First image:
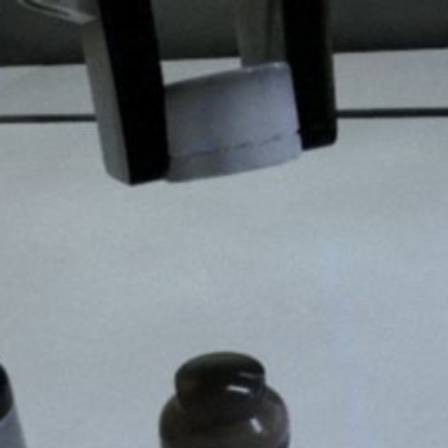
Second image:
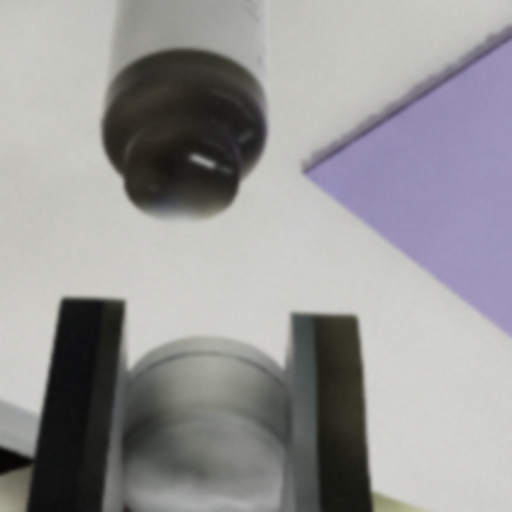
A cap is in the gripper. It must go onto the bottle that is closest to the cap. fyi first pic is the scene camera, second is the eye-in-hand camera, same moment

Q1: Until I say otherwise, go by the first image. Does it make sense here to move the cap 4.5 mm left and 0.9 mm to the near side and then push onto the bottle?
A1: No. Swing the cap's back end 5 deg right and 15 deg to the near side, pivoting on its leading end. Then make that move, and push it straight on.
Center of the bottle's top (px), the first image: (219, 375)
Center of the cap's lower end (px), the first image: (231, 169)
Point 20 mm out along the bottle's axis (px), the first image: (210, 271)
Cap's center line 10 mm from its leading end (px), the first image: (221, 100)
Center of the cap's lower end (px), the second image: (207, 403)
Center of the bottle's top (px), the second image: (181, 184)
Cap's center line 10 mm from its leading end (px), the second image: (204, 459)
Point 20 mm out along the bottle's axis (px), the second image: (175, 297)
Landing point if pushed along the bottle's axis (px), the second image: (214, 187)
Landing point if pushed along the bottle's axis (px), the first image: (244, 370)
